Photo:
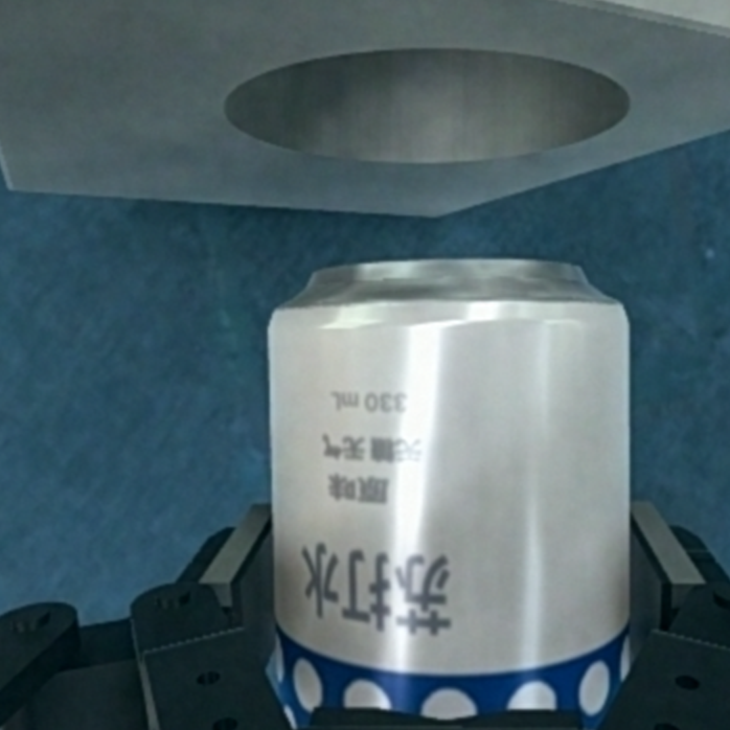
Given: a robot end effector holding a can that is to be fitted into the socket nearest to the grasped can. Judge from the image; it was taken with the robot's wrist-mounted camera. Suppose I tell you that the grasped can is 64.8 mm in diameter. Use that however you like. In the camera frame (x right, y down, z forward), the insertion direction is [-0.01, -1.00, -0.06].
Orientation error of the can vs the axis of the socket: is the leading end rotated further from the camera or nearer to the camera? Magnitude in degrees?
further, 0.6°

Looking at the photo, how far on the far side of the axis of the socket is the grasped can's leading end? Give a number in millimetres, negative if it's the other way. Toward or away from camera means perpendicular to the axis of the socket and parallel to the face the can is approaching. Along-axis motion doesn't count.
8

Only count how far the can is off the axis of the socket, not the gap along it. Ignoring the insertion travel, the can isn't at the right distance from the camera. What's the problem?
It's too far from the camera.

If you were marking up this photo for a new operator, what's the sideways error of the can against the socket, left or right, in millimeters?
Right, 3 mm

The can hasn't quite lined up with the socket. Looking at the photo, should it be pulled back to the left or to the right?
It should be pulled back to the left.

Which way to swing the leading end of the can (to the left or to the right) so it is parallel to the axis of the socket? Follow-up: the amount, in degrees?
right, 0.5°
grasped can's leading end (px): (445, 271)
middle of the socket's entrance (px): (426, 120)
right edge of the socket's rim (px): (624, 117)
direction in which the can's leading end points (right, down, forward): [-0.01, -1.00, -0.05]
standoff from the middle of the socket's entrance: 25 mm
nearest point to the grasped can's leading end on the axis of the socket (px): (426, 268)
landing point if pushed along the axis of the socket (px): (445, 132)
